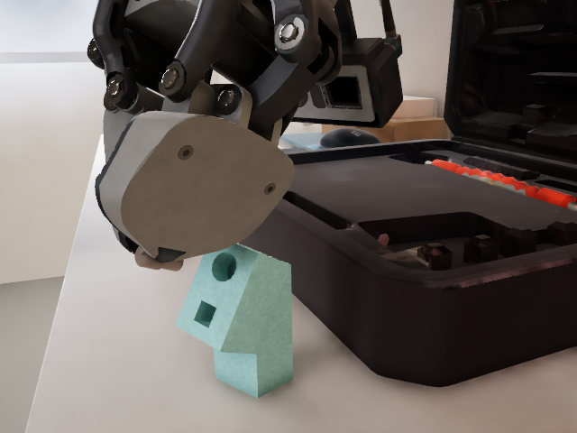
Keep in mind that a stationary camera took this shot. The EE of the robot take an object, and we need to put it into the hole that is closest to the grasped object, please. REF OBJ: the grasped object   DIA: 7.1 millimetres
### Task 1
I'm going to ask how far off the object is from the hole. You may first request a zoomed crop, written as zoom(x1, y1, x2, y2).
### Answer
zoom(110, 190, 280, 360)
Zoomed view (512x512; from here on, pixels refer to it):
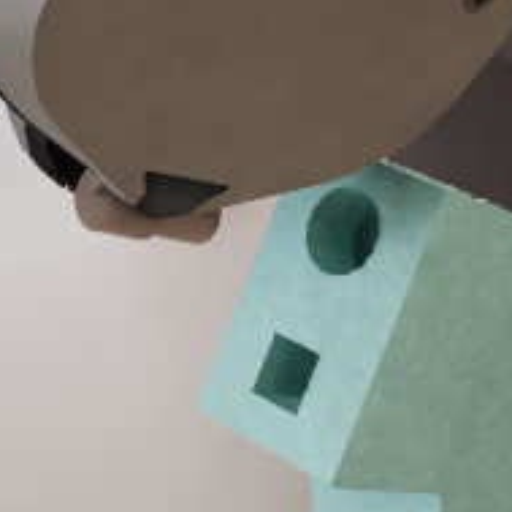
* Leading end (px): (205,219)
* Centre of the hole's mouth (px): (342,230)
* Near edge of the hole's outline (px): (377,240)
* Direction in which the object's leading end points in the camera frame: [0.51, 0.23, 0.83]
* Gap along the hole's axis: 2.13 cm
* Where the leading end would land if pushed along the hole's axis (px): (323,251)
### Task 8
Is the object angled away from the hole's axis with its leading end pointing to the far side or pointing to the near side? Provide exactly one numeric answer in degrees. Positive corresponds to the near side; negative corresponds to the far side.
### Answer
1
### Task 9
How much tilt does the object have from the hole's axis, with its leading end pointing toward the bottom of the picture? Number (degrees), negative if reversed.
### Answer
-2
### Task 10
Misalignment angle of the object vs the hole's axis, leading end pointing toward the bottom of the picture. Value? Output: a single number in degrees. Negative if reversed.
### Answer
-2
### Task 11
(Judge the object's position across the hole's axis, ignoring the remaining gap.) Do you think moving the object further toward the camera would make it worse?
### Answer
No
